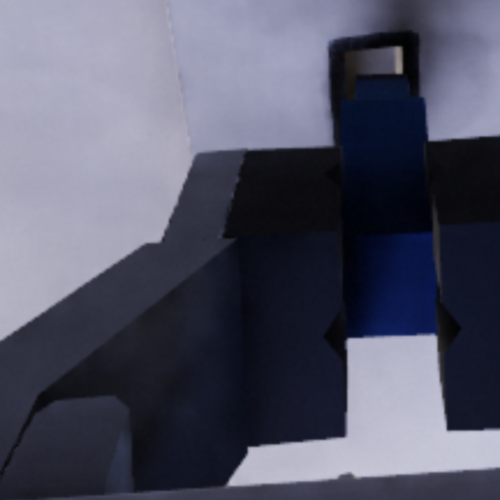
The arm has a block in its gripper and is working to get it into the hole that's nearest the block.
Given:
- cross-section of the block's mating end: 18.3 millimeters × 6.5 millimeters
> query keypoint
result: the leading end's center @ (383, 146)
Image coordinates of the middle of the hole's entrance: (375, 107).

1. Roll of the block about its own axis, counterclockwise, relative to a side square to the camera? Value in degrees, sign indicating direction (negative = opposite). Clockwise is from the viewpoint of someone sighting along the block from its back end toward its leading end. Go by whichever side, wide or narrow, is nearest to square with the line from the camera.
-0.9

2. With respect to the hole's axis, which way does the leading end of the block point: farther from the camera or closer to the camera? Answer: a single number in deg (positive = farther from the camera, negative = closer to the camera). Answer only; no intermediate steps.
20.4

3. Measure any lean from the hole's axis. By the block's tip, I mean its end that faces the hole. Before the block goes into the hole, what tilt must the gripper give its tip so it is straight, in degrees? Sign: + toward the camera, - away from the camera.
+20.4°

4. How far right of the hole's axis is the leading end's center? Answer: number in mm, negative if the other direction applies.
0

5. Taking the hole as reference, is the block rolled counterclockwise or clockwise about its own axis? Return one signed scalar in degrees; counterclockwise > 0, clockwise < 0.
-1.7

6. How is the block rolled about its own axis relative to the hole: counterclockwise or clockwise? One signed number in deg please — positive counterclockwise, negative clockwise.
-1.7

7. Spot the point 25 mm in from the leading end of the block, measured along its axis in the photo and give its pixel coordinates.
(388, 275)

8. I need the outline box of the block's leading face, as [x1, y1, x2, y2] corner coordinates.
[355, 73, 410, 218]

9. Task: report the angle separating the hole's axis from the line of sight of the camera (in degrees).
44.2 degrees

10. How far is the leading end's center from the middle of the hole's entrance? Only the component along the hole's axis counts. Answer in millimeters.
7 mm

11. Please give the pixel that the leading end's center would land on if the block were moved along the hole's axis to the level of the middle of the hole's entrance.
(377, 105)

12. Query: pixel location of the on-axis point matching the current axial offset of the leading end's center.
(381, 147)
